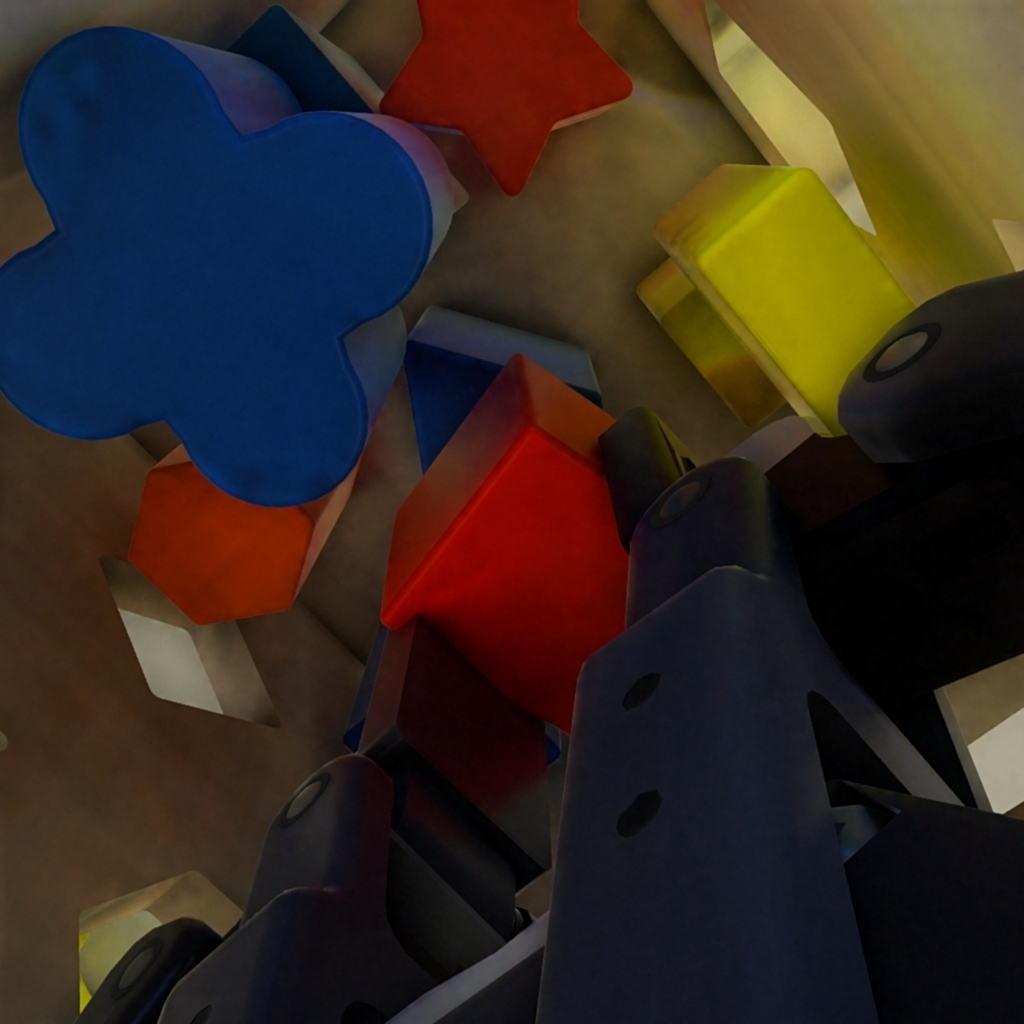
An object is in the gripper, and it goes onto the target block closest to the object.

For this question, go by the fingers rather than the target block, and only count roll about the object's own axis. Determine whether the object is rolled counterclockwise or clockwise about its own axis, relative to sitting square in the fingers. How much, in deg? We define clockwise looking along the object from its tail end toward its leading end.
counterclockwise, 13.0 degrees
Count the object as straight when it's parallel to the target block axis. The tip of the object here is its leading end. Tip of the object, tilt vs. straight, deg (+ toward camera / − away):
1.6°
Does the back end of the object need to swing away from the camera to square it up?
No
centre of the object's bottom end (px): [542, 494]
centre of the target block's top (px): [519, 468]
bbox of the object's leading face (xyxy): [393, 346, 694, 629]
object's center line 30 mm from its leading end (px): [544, 582]
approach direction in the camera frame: [0.02, -0.32, 0.95]
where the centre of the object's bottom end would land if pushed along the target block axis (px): [541, 468]
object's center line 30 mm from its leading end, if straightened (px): [545, 575]
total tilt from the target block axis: 1.6 degrees
